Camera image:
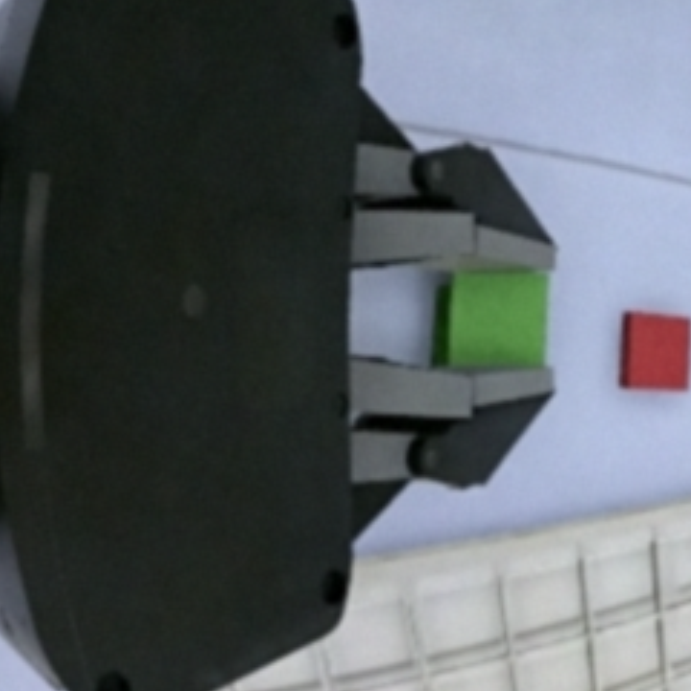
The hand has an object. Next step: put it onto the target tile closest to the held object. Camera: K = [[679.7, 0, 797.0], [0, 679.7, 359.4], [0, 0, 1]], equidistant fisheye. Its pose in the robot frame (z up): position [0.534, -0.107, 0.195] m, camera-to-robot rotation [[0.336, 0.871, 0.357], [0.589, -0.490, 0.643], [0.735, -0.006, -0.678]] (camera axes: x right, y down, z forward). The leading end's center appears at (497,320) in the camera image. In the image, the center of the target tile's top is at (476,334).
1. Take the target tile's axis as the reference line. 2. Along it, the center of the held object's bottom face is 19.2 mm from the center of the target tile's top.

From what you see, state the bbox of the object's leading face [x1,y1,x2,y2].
[448, 268, 547, 370]

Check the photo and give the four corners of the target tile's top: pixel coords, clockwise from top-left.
(438,284), (520,295), (514,383), (431,377)

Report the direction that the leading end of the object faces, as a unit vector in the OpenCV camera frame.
[-0.54, -0.03, 0.84]

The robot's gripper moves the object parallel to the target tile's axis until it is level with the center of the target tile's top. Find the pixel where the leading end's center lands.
(473,324)

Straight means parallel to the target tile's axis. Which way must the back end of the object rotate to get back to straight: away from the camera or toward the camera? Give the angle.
Away from the camera, 14.9°

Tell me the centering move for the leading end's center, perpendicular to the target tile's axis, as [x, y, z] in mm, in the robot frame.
[3.2, -0.5, 0.0]

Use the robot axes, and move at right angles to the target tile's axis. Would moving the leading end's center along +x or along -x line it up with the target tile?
+x

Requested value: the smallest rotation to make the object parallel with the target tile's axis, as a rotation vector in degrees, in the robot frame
[-14, 5, 0]
